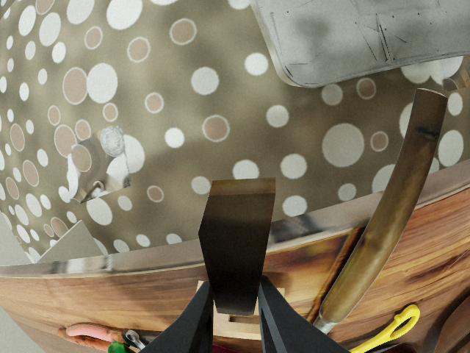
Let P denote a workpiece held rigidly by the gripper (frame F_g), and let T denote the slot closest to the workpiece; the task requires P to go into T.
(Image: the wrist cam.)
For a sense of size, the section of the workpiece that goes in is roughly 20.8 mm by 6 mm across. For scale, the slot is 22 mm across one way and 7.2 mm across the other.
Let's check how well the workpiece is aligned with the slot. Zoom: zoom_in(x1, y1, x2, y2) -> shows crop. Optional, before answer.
zoom_in(170, 233, 290, 353)
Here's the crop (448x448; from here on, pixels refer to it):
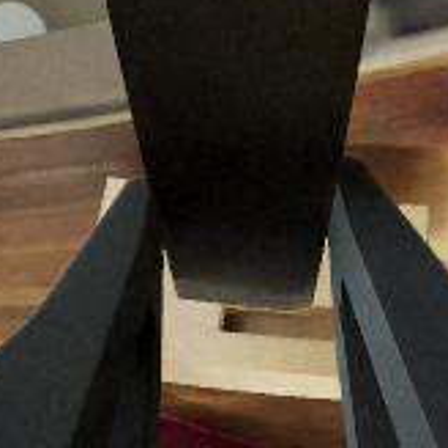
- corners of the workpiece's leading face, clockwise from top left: (183, 265), (313, 277), (311, 312), (177, 299)
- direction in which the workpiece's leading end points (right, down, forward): [0.01, 0.77, 0.64]
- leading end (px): (246, 289)
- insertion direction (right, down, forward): [0.03, 0.77, 0.63]
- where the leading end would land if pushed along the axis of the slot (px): (250, 345)
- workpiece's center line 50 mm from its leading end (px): (244, 146)
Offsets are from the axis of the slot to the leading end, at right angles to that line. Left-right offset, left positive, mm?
5.1 mm
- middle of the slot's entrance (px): (277, 319)
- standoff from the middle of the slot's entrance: 34.2 mm
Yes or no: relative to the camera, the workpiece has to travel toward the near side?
No
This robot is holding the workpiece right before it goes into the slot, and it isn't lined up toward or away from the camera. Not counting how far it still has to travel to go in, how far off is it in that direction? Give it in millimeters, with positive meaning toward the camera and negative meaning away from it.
+5.2 mm
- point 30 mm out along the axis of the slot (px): (277, 267)
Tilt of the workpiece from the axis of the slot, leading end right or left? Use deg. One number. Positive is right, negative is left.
-1
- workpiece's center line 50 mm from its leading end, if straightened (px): (234, 143)
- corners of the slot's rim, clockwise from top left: (222, 296), (336, 307), (333, 341), (217, 330)
